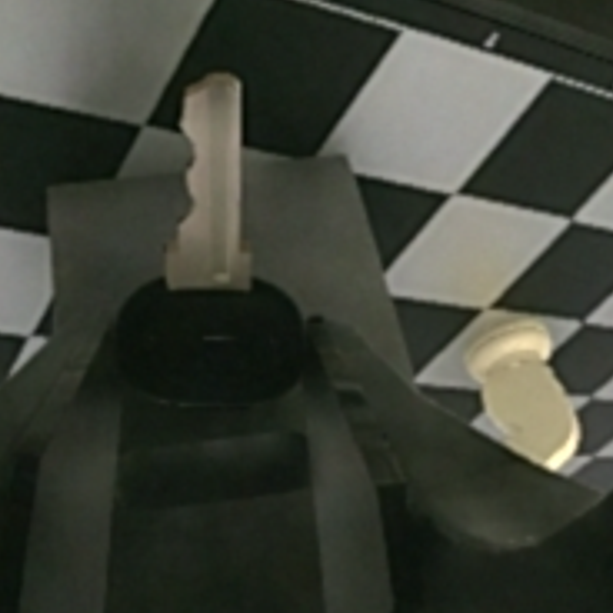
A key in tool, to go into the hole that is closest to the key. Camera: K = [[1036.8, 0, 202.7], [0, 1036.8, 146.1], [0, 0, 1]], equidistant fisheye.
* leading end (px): (211,397)
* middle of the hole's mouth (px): (214,470)
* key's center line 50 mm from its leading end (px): (207,169)
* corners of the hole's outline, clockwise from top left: (109,452), (309,426), (322,487), (115,514)
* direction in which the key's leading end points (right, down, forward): [0.02, 0.71, 0.71]
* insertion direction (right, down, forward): [0.02, 0.69, 0.73]
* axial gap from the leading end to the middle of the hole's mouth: 9.4 mm
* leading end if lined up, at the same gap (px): (214,443)
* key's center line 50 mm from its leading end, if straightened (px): (207,178)
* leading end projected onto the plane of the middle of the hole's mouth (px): (212,425)

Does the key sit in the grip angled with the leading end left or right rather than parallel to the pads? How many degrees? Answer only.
left, 1°

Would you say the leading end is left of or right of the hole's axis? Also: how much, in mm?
left, 0.3 mm

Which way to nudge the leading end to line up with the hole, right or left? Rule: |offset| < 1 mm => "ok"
ok

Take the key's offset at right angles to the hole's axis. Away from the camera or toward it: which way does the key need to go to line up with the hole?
toward

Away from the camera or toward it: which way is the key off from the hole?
away

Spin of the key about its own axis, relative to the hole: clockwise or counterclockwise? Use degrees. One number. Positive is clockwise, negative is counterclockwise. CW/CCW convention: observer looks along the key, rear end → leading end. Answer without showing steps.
10

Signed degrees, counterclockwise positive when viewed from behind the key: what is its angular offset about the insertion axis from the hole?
-10

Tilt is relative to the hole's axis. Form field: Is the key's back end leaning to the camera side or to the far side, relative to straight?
The back end leans 2° to the far side.

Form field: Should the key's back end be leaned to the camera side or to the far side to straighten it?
The back end should be leaned 2° to the camera side.
